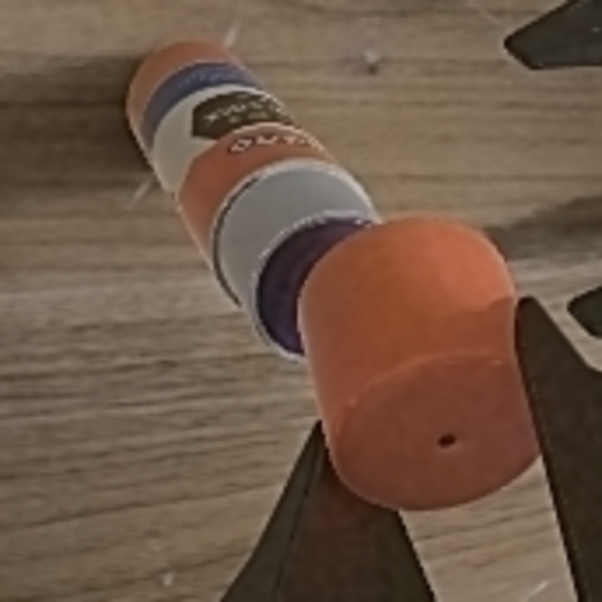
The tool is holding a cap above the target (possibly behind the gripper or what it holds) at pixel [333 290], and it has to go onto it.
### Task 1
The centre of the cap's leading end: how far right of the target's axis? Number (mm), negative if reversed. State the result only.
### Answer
2.0
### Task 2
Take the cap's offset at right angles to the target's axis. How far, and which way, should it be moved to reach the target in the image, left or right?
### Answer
2.0 mm left
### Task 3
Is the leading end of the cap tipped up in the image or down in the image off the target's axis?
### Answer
Up
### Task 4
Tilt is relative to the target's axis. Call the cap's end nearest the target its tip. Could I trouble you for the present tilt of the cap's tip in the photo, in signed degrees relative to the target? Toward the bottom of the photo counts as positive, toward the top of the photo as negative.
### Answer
-16°
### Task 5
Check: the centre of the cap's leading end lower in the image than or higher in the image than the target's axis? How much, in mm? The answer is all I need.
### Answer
8.4 mm higher
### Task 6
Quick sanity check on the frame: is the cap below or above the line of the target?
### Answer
Above
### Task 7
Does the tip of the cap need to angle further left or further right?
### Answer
Further left
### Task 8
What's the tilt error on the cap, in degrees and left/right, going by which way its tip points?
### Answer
8° right
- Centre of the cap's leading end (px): (403, 301)
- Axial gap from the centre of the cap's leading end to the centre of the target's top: 23.2 mm
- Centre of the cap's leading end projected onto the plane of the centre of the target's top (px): (345, 235)
